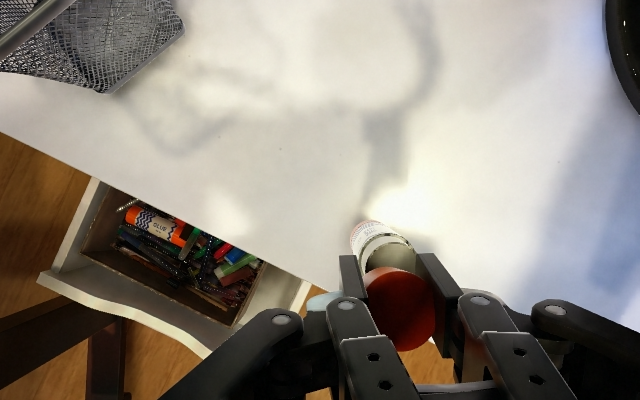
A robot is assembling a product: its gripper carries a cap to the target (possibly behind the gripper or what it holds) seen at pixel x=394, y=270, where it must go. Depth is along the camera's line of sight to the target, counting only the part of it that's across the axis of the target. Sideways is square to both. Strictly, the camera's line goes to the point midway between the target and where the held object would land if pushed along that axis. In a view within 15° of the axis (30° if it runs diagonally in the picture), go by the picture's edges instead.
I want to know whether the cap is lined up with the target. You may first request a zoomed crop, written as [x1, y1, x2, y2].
[290, 210, 480, 400]
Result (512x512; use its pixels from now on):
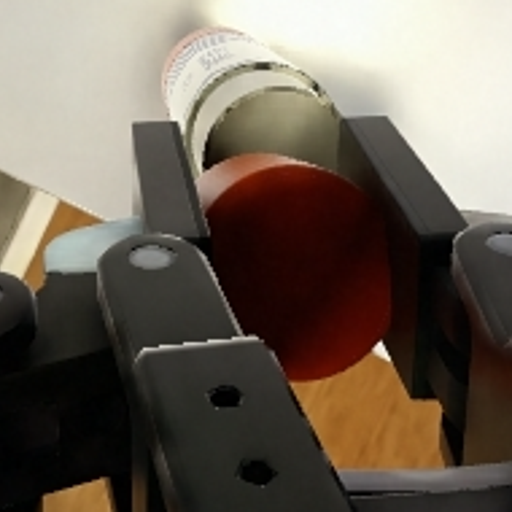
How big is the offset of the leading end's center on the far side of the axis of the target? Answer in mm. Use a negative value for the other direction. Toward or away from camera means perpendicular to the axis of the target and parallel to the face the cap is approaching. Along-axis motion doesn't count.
7
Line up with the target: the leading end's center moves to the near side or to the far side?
near side
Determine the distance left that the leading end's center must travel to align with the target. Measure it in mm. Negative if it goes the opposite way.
-9
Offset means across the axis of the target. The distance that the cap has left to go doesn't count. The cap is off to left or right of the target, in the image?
Left
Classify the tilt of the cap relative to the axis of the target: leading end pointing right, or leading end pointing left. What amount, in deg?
left, 6 degrees
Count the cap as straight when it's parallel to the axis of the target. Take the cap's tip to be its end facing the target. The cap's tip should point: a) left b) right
b
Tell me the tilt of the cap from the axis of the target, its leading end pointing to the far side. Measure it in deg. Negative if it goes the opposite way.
5
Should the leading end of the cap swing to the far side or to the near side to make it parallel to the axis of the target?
near side
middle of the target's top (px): (280, 163)
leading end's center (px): (261, 247)
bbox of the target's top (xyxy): [202, 85, 359, 241]
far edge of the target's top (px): (321, 230)
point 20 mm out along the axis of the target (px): (303, 193)
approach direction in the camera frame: [0.02, -0.03, 1.00]
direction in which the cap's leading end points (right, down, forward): [-0.02, 0.11, 0.99]
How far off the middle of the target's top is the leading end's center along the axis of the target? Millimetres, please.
Can't tell exactly from nearly end-on: about 0 to 10 mm. A look from the side would help.
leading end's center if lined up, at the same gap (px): (287, 173)
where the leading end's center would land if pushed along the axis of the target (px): (255, 235)
